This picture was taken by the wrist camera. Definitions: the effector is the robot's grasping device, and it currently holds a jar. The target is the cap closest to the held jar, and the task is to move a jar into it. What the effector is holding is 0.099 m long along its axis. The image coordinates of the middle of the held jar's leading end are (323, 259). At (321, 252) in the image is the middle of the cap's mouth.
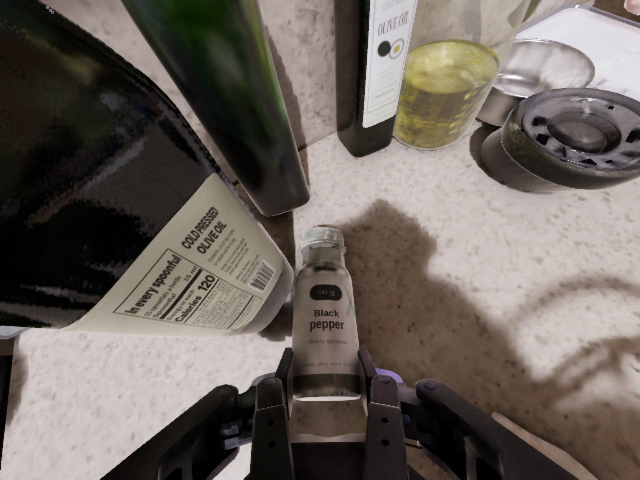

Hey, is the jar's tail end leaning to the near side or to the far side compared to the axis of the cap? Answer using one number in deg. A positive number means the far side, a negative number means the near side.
-11
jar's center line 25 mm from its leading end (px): (323, 284)
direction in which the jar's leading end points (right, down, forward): [-0.01, -0.77, 0.63]
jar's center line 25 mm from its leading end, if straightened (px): (324, 287)
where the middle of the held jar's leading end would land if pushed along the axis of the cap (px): (322, 251)
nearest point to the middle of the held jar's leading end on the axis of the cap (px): (322, 260)
